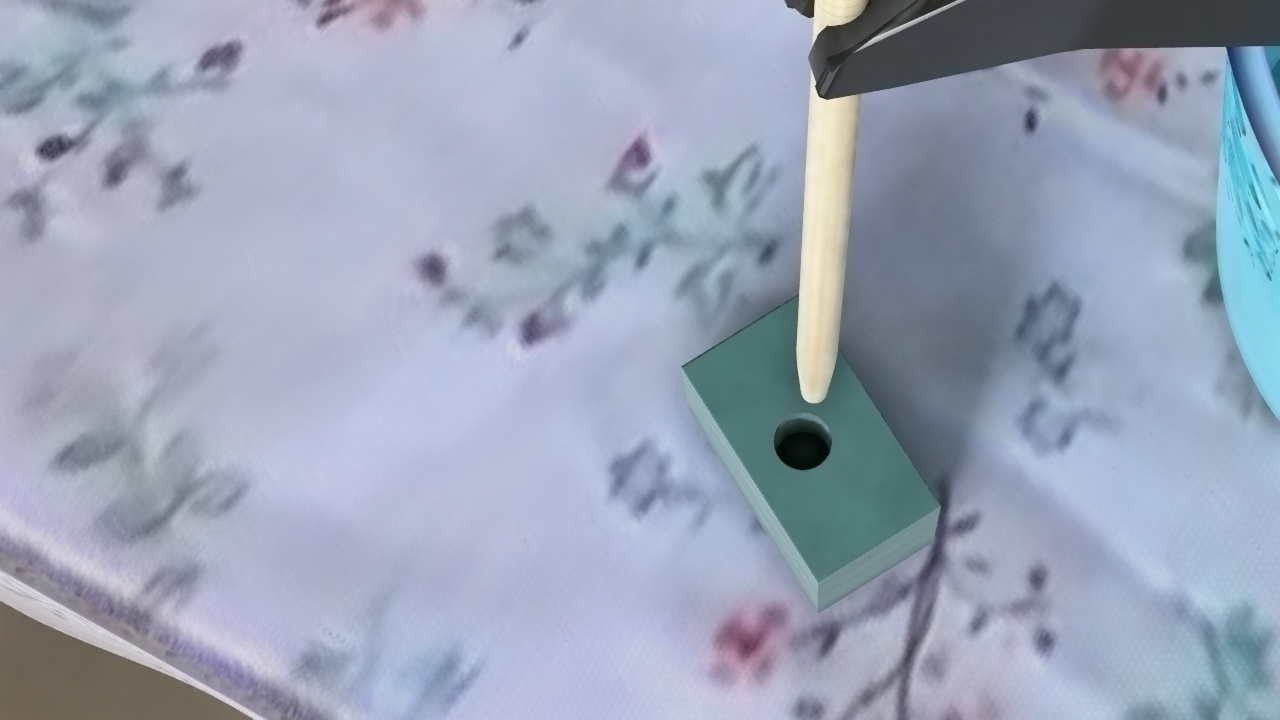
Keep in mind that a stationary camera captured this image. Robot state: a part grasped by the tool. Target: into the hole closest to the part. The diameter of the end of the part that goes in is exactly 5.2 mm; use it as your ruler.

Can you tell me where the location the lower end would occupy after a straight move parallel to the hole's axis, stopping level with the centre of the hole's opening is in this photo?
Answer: (813, 399)
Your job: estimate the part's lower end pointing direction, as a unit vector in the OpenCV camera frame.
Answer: [0.02, 0.25, 0.97]
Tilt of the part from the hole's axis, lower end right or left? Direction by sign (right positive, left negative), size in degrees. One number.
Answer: -1
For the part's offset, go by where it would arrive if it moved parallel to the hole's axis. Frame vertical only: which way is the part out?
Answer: Toward the top
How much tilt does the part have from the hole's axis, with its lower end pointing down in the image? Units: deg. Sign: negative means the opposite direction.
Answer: 4
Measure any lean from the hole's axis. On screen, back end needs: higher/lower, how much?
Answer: Lower, 4°
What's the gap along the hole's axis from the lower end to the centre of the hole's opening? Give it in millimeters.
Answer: Unclear from nearly end-on: about 0 to 26 mm. A side view would settle it.
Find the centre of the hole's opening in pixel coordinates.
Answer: (802, 441)
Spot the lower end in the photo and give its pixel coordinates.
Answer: (813, 392)
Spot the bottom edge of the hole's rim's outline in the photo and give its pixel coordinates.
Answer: (803, 470)
